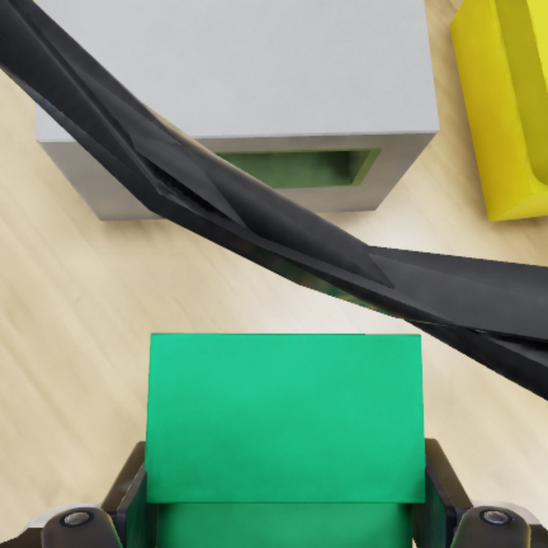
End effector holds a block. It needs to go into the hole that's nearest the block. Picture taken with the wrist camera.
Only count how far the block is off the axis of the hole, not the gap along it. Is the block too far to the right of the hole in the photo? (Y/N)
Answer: Y
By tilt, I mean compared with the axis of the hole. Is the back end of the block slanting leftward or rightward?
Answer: It slants leftward.
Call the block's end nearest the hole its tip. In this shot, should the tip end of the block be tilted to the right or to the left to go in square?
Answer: It should be tilted to the left.
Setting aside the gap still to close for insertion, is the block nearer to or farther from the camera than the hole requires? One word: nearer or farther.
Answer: nearer
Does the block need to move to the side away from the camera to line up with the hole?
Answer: Yes
